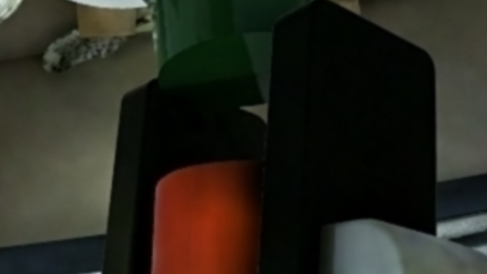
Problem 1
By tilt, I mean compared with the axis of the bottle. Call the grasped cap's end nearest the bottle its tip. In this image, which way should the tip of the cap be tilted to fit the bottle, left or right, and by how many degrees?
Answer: Left, 8 degrees
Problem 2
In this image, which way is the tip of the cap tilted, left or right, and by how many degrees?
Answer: Right, 8 degrees
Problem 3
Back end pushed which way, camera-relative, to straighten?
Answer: Toward the camera.
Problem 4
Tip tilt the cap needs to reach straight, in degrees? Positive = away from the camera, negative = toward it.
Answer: +2°
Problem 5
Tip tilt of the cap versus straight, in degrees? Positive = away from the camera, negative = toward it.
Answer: -2°
